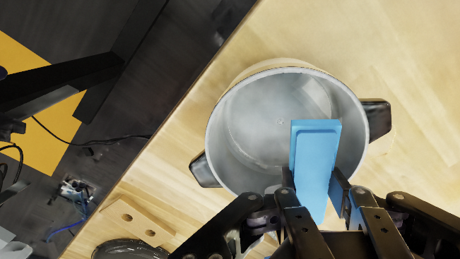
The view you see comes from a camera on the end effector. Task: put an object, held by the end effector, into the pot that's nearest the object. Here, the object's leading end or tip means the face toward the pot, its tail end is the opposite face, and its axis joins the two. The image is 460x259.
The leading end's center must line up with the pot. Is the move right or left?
left

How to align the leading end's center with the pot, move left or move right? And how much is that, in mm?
left, 12 mm

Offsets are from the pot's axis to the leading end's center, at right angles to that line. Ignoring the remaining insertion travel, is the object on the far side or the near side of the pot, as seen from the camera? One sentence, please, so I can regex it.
It is on the far side.

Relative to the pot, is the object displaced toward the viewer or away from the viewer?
Away from the viewer

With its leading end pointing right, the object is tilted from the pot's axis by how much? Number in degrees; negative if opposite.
3.6

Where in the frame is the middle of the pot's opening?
(286, 153)

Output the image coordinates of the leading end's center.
(308, 174)

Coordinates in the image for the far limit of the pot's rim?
(302, 205)

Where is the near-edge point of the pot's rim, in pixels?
(264, 76)

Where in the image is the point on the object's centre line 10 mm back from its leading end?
(310, 183)

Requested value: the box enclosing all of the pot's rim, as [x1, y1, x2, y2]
[208, 73, 365, 207]

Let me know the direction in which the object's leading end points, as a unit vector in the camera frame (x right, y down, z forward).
[0.02, -0.56, 0.83]

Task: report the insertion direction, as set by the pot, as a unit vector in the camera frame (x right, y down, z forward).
[-0.03, -0.53, 0.85]

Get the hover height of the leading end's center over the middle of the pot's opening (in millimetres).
5 mm

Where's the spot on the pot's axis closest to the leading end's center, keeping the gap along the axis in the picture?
(287, 156)

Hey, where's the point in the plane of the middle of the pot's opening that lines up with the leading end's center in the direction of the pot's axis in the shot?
(307, 170)
